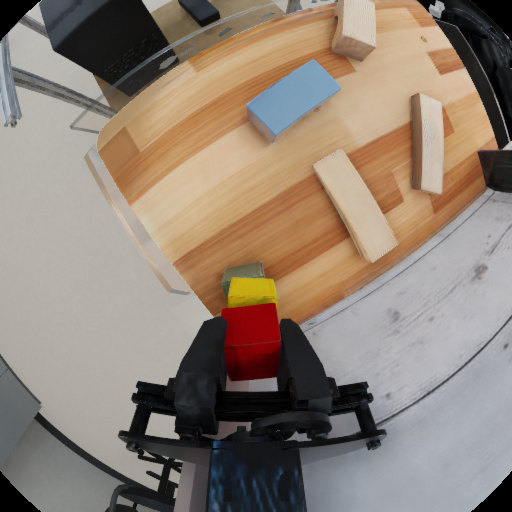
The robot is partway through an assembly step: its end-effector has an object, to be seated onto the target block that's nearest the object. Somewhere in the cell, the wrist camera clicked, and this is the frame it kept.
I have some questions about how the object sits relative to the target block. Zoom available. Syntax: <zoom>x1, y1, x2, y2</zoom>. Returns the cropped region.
<zoom>200, 240, 330, 370</zoom>
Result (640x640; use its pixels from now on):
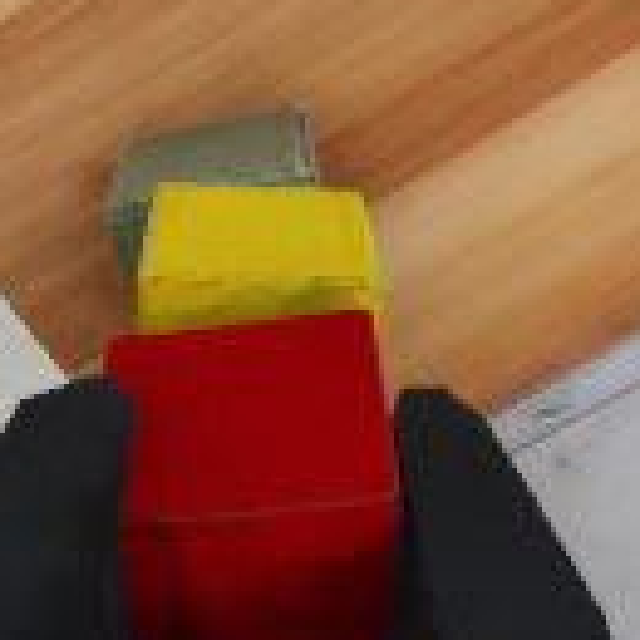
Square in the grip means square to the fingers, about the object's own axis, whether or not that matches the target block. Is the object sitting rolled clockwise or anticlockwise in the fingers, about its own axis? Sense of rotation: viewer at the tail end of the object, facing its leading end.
anticlockwise
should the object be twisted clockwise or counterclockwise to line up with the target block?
clockwise
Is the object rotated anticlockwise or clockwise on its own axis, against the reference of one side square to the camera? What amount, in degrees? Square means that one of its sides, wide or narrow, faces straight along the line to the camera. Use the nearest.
8 degrees anticlockwise
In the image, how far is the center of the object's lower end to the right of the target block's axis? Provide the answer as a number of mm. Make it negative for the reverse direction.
0
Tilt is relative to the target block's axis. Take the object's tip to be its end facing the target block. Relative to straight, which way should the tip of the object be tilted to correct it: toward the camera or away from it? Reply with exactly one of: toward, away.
away
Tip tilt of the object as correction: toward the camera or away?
As correction, the tip should be tilted 8° away from the camera.
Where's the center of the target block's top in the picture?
(256,385)
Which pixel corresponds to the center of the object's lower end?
(256,415)
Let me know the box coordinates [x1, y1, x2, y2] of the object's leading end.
[105, 304, 392, 509]
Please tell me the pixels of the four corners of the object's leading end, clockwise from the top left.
(105,337), (371,304), (392,482), (156,509)
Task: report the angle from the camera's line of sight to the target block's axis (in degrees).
32
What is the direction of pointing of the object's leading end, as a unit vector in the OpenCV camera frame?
[-0.02, -0.42, 0.91]
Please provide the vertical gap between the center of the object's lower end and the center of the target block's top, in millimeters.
6
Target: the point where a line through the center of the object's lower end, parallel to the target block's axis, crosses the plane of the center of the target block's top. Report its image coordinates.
(256,388)
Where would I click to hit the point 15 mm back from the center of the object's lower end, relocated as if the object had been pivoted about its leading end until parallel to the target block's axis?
(256,494)
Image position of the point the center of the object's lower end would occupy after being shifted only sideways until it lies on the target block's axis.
(256,413)
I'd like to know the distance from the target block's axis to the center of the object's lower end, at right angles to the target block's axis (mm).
0
